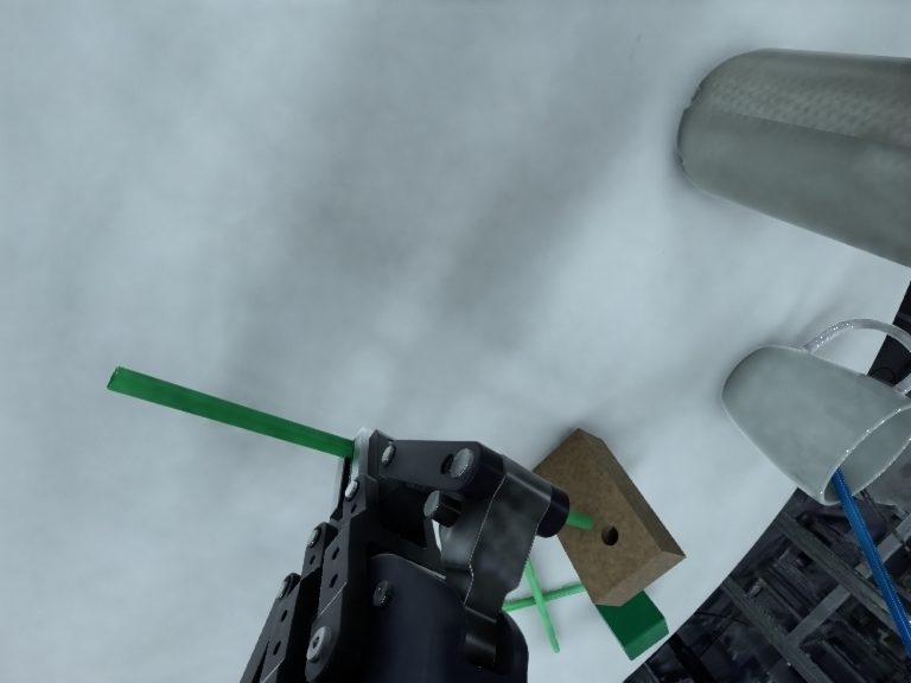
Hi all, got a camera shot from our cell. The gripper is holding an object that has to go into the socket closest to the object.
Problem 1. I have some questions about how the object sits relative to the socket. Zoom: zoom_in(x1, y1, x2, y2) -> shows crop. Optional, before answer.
zoom_in(540, 480, 660, 600)
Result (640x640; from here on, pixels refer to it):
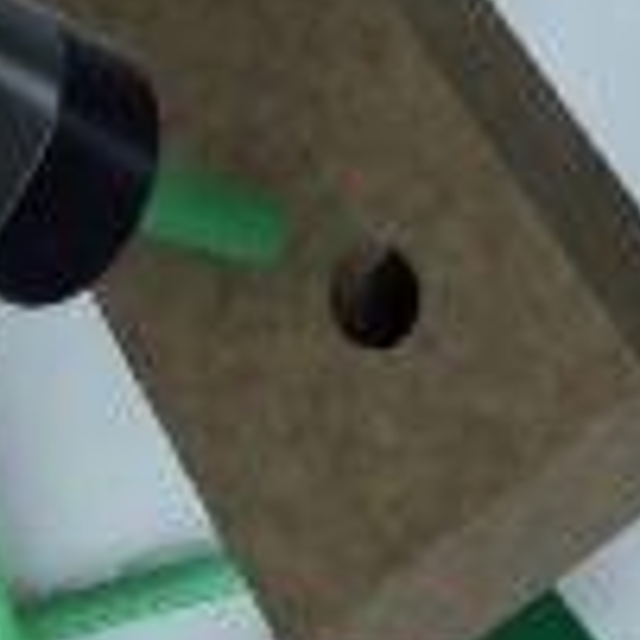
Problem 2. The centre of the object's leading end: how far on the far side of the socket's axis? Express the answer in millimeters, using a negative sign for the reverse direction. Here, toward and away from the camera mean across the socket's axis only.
+9.1
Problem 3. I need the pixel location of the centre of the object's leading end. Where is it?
(258, 229)
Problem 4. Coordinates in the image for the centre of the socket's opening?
(373, 294)
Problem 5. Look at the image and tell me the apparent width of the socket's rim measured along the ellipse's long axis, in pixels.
111
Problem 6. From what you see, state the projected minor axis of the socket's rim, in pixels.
94
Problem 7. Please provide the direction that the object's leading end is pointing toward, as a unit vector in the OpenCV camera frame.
[0.70, 0.38, 0.60]
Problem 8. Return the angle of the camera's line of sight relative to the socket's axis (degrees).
29
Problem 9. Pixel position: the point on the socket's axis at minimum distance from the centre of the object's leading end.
(327, 283)
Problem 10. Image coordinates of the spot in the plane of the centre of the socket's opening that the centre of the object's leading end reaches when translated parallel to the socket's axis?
(305, 242)
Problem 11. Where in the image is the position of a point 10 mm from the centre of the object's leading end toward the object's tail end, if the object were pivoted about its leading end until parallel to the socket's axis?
(209, 216)
